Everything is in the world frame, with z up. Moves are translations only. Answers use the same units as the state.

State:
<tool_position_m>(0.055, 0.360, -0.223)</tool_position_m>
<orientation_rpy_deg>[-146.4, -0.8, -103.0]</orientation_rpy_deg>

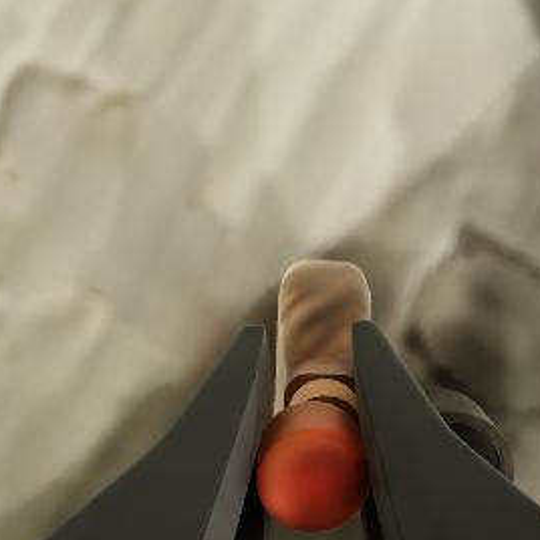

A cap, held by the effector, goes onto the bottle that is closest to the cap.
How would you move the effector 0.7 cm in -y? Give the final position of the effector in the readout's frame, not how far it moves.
(0.055, 0.353, -0.223)
